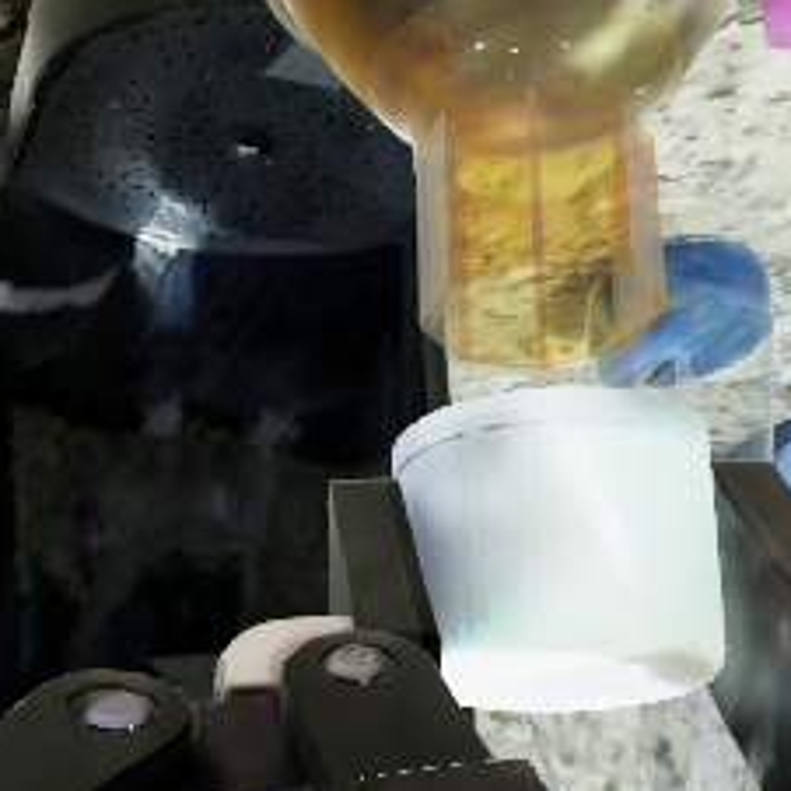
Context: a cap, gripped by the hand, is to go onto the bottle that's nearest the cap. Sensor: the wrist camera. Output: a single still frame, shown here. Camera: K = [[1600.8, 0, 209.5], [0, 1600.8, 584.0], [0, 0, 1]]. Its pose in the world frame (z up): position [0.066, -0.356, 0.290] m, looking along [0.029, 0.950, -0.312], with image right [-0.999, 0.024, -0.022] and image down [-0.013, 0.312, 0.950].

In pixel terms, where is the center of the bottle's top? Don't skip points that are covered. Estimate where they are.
(541, 317)
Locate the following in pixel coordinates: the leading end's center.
(546, 447)
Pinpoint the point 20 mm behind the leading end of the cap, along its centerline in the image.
(554, 635)
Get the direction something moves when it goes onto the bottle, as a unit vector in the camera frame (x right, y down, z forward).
[0.02, -0.95, 0.31]
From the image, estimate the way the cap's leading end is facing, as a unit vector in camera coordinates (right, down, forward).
[0.03, -0.95, 0.30]
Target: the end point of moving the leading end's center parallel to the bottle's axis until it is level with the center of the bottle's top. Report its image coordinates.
(538, 282)
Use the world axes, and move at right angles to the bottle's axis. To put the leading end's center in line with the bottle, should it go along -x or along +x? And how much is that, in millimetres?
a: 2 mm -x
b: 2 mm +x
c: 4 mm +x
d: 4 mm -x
a
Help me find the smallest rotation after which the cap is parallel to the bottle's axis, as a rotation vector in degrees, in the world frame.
[1, 0, 0]
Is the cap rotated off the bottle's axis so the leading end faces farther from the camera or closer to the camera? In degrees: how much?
Closer, 1 deg
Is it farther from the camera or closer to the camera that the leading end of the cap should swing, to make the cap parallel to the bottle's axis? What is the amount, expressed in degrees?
Farther, 1 deg
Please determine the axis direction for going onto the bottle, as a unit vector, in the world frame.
[0.00, 0.00, -1.00]
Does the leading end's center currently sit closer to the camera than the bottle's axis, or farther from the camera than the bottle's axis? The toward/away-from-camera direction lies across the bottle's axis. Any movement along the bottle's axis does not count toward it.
Closer
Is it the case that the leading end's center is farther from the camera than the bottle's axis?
No
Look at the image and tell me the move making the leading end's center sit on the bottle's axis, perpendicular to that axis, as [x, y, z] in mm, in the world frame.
[-1.6, 8.0, 0.0]
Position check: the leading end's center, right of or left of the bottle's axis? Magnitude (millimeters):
0 mm
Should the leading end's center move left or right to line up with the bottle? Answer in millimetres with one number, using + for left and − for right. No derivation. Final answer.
0
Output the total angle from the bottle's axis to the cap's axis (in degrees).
1 deg
